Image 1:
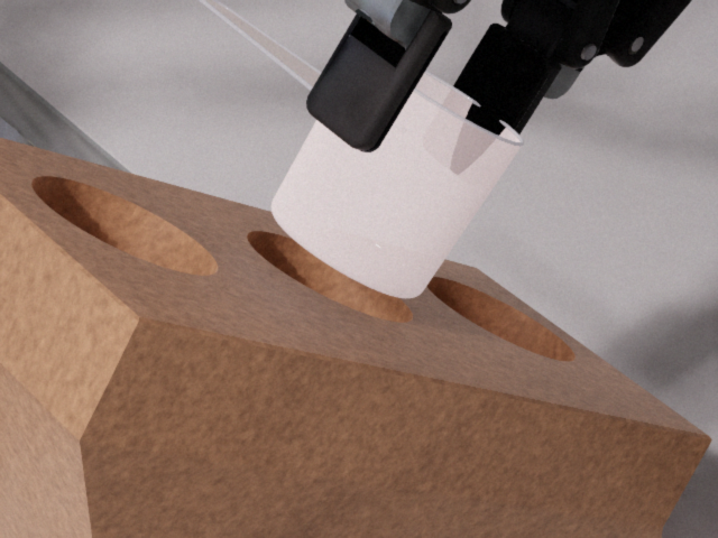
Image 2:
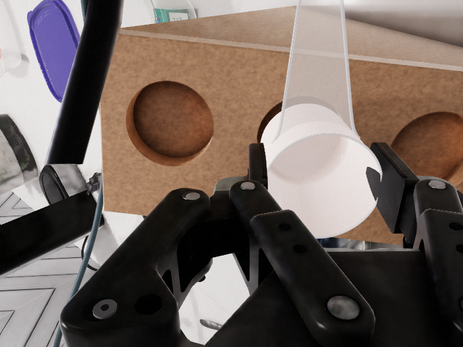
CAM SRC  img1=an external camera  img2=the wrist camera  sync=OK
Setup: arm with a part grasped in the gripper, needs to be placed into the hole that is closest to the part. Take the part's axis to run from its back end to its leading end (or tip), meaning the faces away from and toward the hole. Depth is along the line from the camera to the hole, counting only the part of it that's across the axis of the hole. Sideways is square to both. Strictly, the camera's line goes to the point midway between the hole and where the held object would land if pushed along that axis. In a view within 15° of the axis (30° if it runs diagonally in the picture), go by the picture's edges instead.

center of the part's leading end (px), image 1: (342, 255)
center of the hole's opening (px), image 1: (330, 276)
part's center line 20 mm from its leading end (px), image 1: (383, 188)
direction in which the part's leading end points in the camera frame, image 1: [-0.51, 0.83, 0.20]
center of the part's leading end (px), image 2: (303, 144)
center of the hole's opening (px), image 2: (301, 140)
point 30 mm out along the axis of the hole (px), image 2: (308, 161)
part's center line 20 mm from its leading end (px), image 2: (309, 160)
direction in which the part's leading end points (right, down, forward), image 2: [0.01, -0.45, 0.89]
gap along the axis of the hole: 6.1 mm
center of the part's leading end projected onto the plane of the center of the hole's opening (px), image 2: (301, 140)
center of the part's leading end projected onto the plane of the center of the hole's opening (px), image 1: (331, 276)
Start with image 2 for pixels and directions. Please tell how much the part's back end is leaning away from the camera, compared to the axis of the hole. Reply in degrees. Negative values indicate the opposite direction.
4
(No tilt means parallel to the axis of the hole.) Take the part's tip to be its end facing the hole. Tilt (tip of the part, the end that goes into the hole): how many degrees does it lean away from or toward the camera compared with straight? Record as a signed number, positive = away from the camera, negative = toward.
-4°
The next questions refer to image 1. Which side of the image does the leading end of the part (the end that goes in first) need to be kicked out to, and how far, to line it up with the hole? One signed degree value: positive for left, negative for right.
-4°
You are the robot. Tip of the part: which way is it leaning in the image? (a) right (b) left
b
